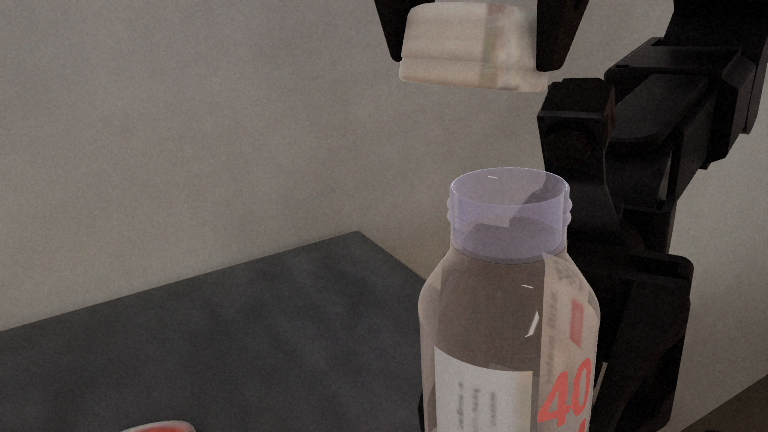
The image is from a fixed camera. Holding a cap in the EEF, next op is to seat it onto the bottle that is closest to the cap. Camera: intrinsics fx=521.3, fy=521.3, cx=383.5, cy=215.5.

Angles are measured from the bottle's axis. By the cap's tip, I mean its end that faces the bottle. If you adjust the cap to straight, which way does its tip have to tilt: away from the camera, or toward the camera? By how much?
Away from the camera, 9 degrees

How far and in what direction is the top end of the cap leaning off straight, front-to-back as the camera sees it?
9° away from the camera

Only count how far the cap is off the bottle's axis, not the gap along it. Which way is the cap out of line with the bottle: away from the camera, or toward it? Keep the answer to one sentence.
It is out of line away from the camera.

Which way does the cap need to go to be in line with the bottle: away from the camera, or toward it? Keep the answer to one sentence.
It needs to go toward the camera.

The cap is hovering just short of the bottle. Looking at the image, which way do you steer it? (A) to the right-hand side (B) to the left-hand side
A

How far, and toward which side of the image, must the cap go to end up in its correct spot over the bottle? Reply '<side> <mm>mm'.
right 10.9mm

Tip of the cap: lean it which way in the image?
Right

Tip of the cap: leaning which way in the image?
Left
